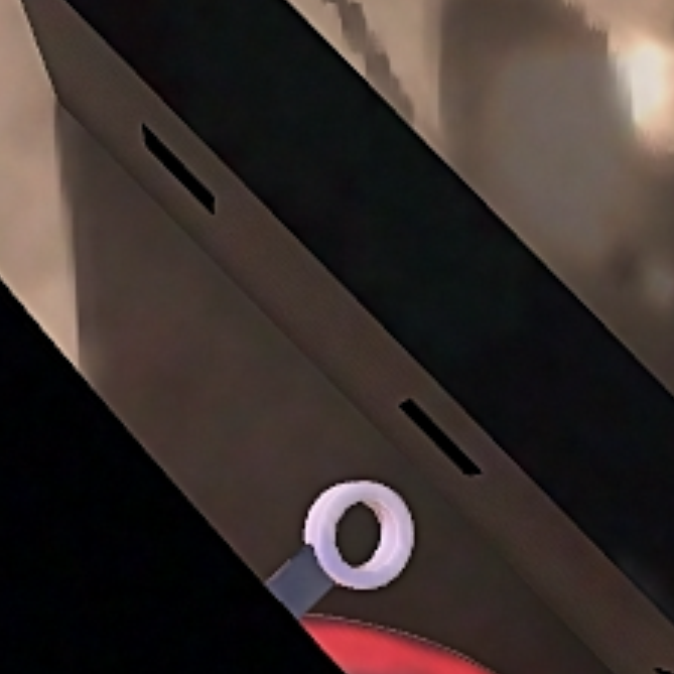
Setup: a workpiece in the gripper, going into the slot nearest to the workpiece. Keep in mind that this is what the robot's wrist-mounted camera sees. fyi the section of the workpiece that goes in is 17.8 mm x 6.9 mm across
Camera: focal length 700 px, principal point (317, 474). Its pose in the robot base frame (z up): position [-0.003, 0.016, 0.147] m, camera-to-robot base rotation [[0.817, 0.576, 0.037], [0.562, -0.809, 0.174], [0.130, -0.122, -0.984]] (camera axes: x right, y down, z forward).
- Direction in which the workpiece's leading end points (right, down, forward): [0.71, -0.66, 0.25]
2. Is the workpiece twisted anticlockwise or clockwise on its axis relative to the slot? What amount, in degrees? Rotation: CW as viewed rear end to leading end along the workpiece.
Clockwise, 12 deg
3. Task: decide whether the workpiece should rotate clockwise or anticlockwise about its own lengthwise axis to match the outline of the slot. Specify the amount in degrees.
Anticlockwise, 12 deg
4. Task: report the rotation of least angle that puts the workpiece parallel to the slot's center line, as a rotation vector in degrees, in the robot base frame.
[4, -1, 2]
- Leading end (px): (394, 499)
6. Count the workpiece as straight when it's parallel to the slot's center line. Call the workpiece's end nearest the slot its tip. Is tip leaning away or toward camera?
away
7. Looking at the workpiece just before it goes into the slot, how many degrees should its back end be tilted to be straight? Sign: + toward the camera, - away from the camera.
-4°
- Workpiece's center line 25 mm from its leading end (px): (290, 600)
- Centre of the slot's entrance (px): (439, 438)
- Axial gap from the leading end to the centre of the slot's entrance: 14.4 mm
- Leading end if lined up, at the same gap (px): (384, 493)
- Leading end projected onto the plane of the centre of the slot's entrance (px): (451, 442)
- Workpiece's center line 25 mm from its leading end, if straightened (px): (291, 602)
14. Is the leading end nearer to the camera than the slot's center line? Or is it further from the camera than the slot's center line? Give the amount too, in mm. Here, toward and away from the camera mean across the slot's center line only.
Nearer, 2.7 mm
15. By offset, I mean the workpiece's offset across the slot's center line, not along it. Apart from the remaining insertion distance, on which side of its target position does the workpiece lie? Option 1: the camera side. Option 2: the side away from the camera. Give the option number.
1
